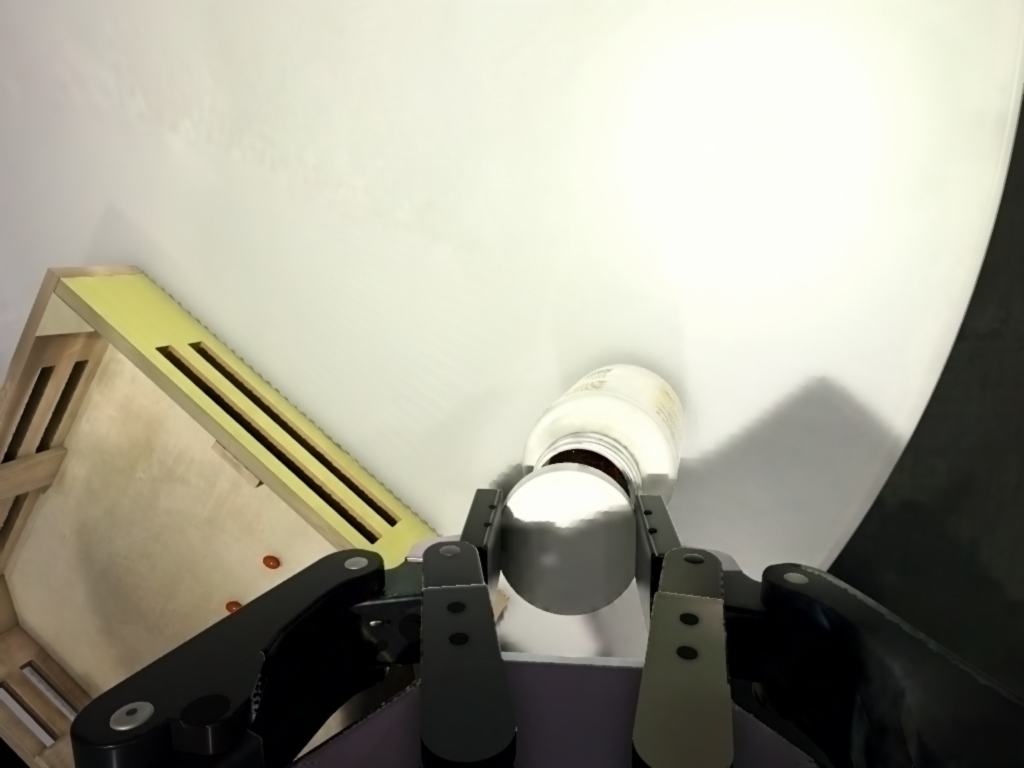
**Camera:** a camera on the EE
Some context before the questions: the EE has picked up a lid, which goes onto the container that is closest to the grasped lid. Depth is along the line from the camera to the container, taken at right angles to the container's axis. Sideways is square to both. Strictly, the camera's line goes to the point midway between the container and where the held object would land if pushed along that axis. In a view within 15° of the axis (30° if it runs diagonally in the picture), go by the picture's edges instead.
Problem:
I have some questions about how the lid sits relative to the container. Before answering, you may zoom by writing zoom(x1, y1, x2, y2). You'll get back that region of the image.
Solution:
zoom(460, 360, 740, 640)
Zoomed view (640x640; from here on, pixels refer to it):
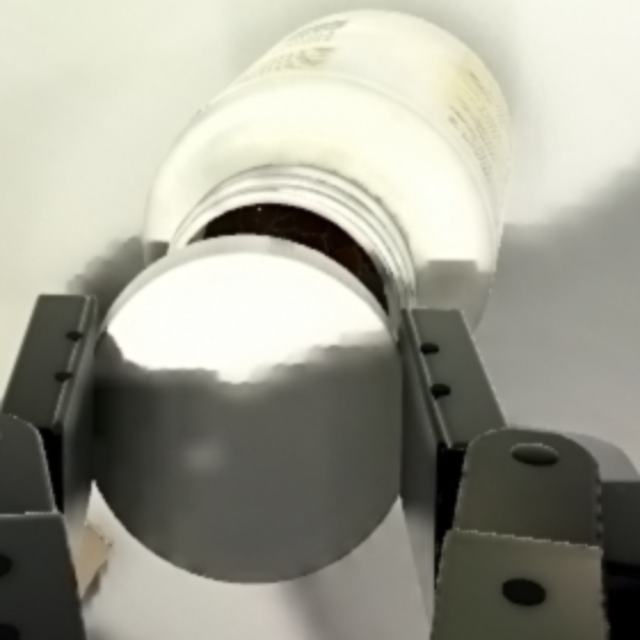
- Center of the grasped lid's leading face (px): (246, 394)
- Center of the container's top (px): (277, 308)
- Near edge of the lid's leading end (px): (320, 252)
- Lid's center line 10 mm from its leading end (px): (247, 416)
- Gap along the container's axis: 28.9 mm
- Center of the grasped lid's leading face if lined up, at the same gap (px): (229, 391)
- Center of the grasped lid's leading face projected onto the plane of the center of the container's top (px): (292, 310)

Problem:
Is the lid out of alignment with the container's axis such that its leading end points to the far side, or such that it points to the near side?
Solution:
Far side

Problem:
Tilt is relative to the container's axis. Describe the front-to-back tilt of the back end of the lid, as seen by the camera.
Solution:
Leaning toward the camera

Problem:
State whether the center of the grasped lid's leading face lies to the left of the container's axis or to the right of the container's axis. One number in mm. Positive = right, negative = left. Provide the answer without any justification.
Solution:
+2.0

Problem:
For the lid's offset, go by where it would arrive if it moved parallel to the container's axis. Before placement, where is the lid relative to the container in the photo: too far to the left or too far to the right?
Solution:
It's too far to the right.

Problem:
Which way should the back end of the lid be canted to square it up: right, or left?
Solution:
It should be canted left.
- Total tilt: 17°
